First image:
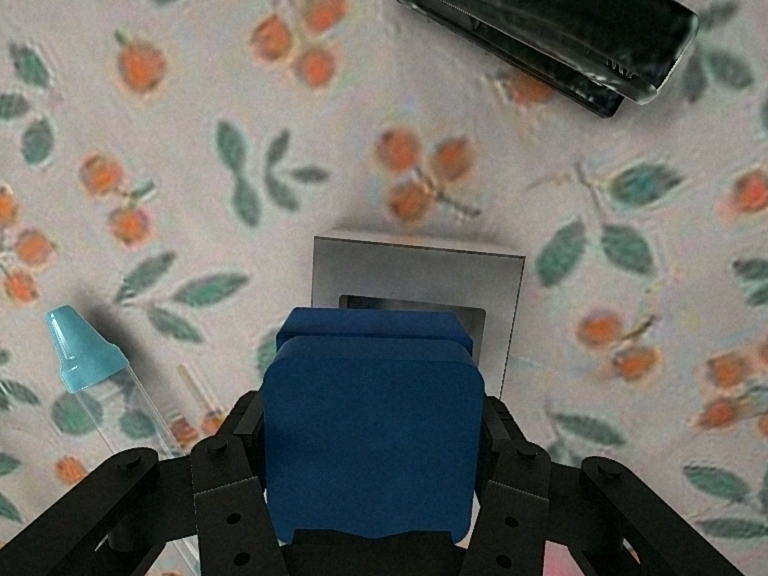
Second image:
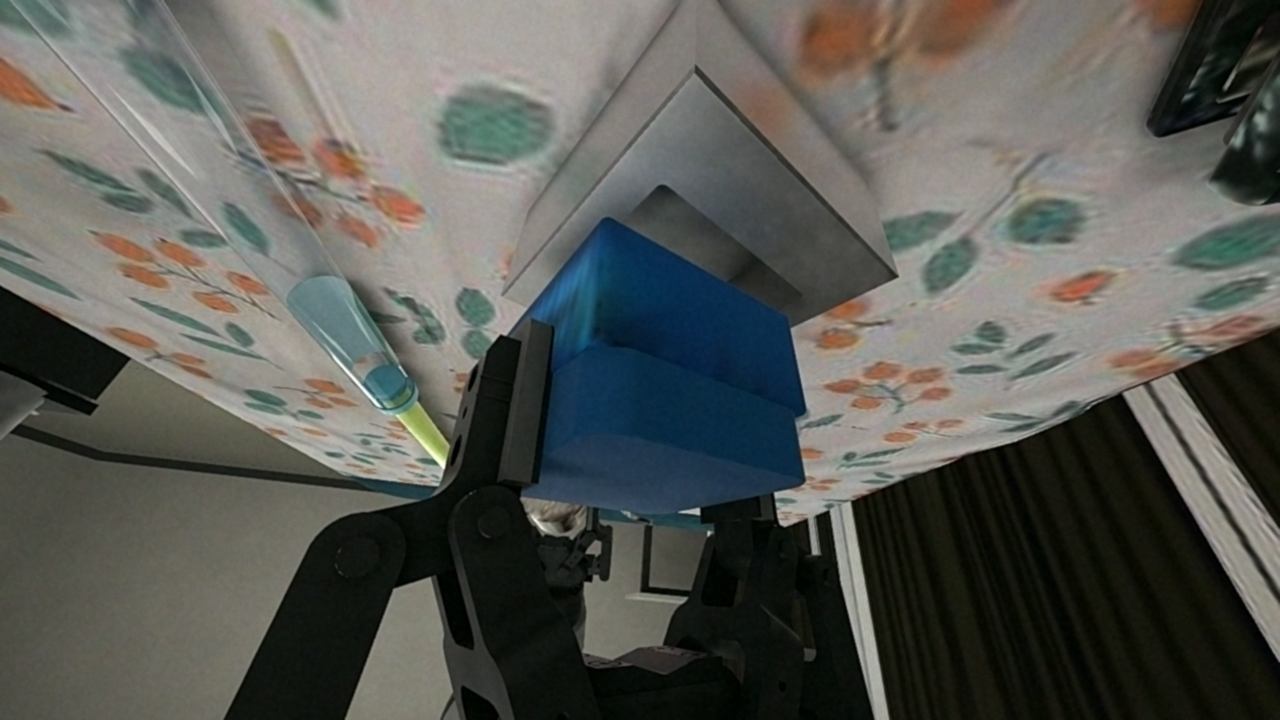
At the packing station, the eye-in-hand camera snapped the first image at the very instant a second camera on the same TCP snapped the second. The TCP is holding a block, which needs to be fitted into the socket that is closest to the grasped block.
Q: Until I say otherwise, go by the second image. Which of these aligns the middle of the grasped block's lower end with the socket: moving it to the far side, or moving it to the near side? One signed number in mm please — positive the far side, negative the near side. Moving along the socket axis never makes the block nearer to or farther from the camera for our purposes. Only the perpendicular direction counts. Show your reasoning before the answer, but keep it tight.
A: The second image: leading end at [639, 326], socket at [670, 296]
The first image: leading end at [372, 382], socket at [405, 368]
Let g be the gap along the axis, d the offset away from the second image's camera, and s the offset to the right in the second image
s ≈ -9.6 mm
In the second image it looks 9.4 mm out along the axis: 0.76 g + 0.64 d + 0.03 s = 9.4
In the first image it looks -13.6 mm across the axis (right is positive): 0.54 d + 0.84 s = -13.6
Solving: g = 21.4 mm, d = -10.3 mm
Answer: 10.3
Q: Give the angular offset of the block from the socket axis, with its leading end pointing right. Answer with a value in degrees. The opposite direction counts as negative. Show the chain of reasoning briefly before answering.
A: Leading end at [639, 326]
30 mm back along its center line: [638, 417]
If it were straight, that would be at [630, 415]
The difference has a component of 7.4 px right
At about 3.66 px/mm, that's 7.4 / 3.66 = 2.0 mm
Its rear end leans asin(2.0 / 30) = 4° that way, so its leading end points left
Answer: -4
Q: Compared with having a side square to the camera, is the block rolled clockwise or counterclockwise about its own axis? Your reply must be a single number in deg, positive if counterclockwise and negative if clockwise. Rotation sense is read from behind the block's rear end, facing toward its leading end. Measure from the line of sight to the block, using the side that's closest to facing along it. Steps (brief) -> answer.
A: Across its leading end, its midline runs from [543, 285] to [714, 357]
Square to the camera, that would run from [536, 324] to [743, 327]
So it's rolled about 35° clockwise
Answer: -35
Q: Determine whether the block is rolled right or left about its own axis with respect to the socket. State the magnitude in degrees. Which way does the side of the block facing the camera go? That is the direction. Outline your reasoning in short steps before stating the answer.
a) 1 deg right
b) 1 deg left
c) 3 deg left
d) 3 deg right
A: Across its leading end, its midline runs from [543, 285] to [714, 357]
Matched to the socket, that would run from [546, 282] to [710, 359]
So it's rolled about 3° left
Answer: c
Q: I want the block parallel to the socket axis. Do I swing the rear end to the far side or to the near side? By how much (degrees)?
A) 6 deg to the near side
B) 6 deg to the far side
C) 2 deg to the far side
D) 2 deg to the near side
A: D
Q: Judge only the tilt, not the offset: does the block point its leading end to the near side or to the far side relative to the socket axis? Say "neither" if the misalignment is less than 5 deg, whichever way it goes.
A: neither
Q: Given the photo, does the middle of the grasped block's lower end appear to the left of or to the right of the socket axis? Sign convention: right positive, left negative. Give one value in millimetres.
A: -9.6
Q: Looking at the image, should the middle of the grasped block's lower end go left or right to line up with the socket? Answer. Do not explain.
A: Right
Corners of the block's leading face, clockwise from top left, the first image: [293, 305], [455, 311], [444, 451], [295, 448]
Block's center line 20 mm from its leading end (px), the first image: [371, 407]
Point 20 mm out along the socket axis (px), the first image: [405, 389]
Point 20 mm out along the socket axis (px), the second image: [668, 343]
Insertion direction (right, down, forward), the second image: [0.08, -0.85, 0.52]
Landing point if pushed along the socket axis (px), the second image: [644, 274]
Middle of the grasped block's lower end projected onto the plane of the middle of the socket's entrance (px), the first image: [376, 361]
